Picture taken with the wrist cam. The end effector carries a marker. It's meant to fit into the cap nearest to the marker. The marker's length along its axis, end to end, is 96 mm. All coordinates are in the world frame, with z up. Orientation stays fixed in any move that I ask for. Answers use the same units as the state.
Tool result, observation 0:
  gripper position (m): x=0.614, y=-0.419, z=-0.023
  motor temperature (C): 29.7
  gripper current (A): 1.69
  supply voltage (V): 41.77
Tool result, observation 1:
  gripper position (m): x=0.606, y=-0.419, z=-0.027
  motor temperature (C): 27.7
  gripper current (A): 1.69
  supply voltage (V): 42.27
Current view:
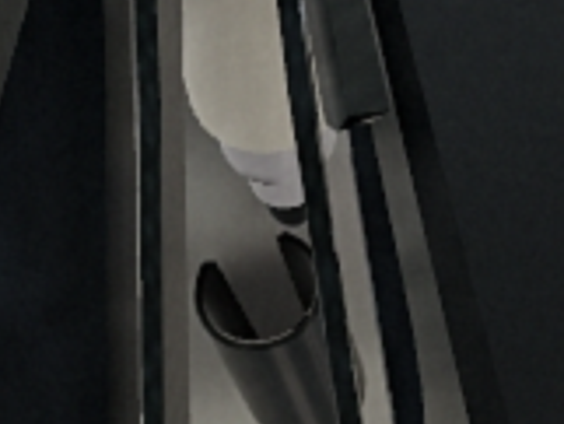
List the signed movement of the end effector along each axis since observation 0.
x=-0.008, y=0.000, z=-0.004
